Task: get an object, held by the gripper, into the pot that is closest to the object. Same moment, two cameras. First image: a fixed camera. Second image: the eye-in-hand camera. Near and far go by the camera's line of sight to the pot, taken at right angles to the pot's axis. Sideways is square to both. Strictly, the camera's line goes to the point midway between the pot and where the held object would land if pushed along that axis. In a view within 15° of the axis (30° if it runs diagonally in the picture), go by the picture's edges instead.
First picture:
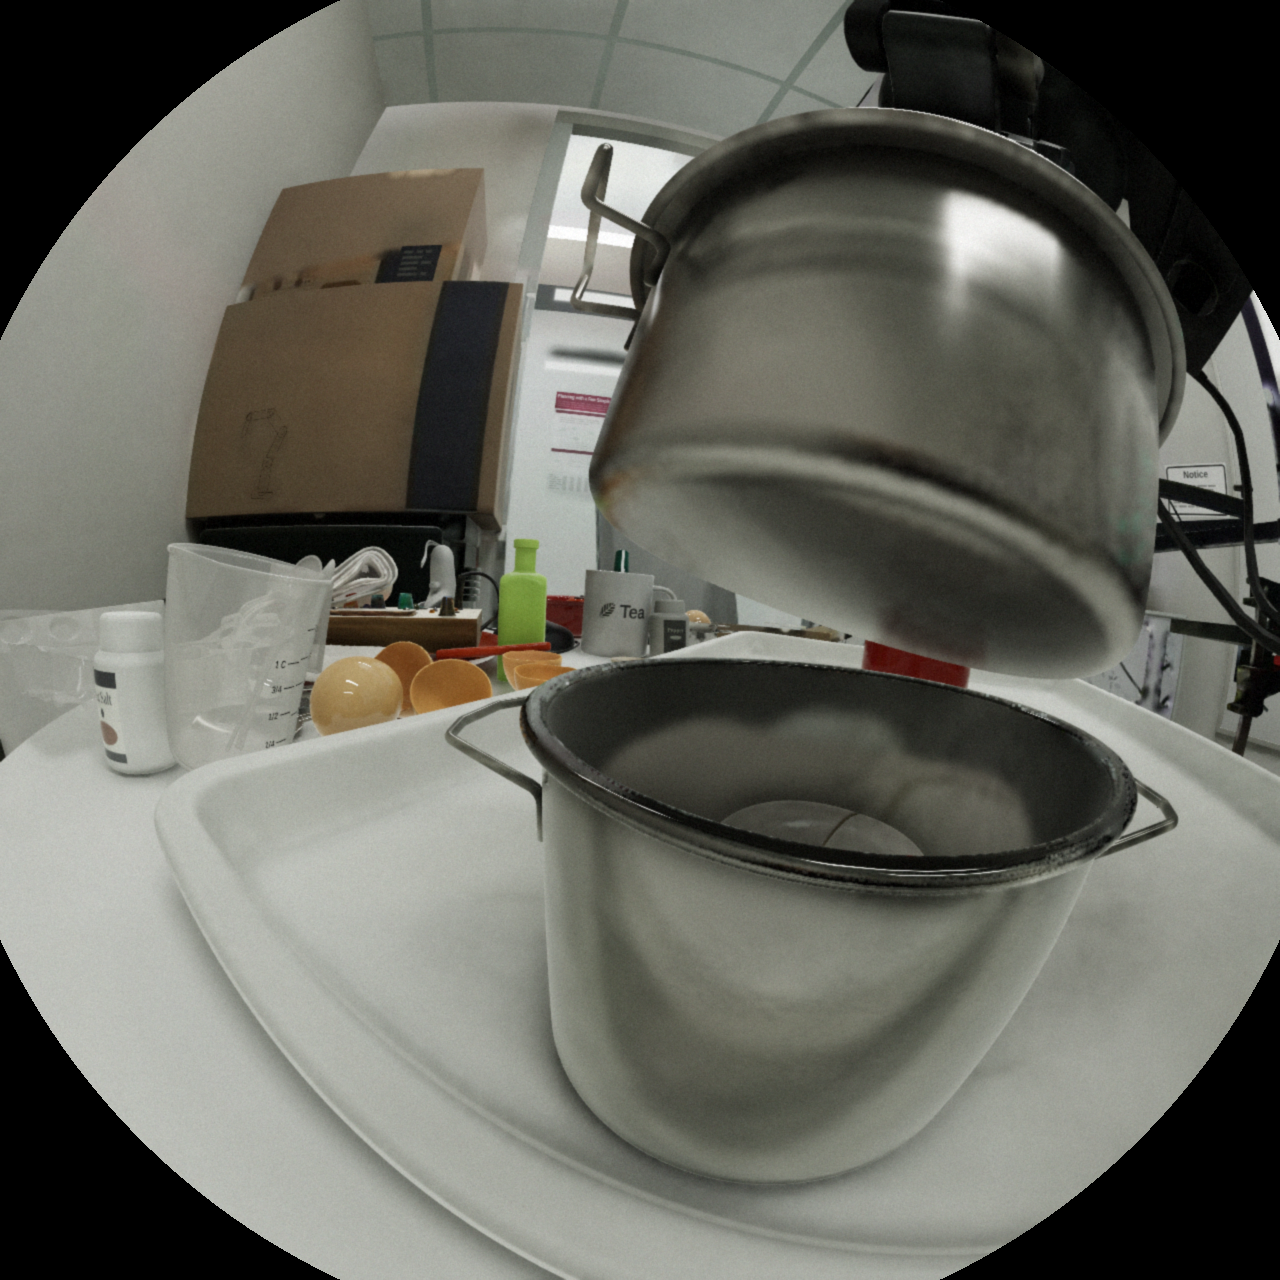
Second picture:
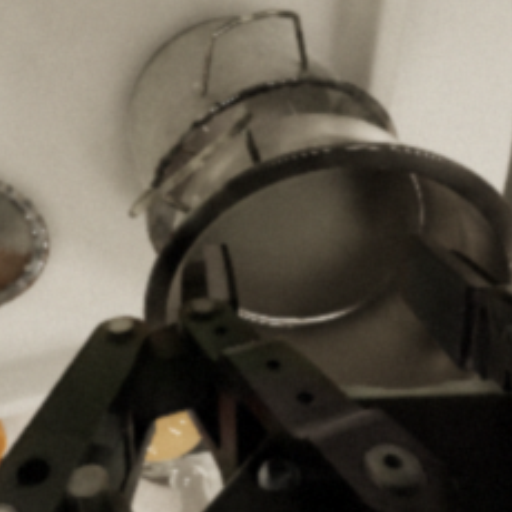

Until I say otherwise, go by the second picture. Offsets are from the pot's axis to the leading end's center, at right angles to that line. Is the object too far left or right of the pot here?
right
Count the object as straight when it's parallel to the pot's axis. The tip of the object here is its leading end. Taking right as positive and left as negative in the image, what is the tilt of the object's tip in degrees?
6°
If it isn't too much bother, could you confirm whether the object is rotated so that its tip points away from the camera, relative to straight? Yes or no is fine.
Yes
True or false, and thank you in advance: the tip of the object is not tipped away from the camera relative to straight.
False
